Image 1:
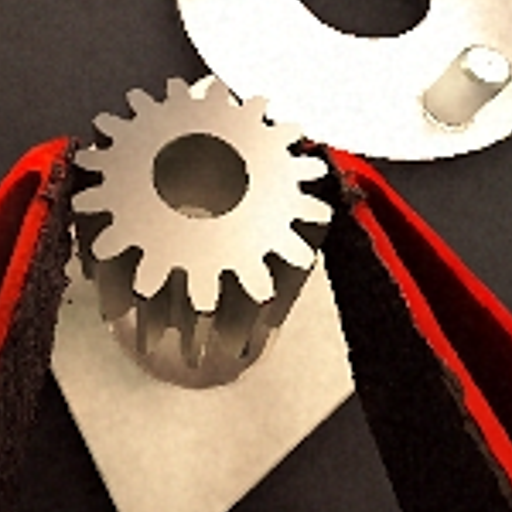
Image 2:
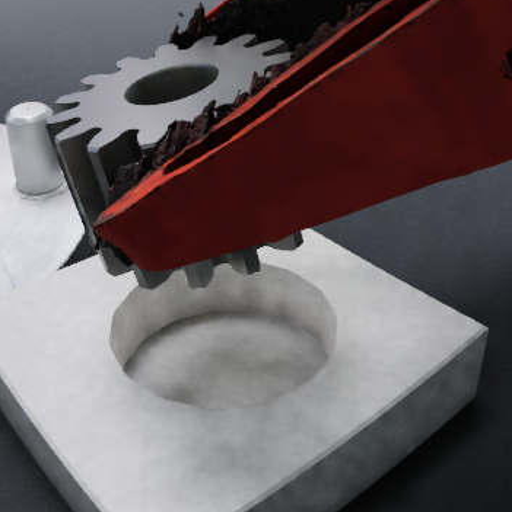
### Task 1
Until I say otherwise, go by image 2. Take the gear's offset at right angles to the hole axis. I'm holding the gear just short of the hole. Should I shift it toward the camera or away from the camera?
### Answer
I should shift it away from the camera.
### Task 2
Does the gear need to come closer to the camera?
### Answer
No.
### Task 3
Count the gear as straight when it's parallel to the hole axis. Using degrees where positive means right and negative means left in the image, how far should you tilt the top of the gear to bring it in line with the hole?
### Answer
11.6°
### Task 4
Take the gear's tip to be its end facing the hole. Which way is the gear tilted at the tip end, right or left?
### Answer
Right
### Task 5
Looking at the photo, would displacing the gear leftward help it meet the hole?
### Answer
No
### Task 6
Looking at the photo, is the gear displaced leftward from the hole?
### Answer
Yes
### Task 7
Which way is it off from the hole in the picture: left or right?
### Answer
Left
